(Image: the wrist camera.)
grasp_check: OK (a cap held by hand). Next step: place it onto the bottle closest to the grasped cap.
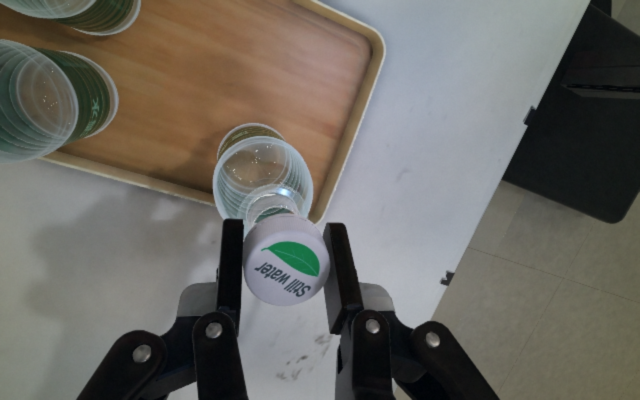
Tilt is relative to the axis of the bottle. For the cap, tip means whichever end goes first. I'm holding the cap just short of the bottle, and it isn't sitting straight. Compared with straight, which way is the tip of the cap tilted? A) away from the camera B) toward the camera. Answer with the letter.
B
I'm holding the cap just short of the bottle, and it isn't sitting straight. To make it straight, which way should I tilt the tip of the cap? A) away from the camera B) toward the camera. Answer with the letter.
A
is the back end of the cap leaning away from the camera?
yes
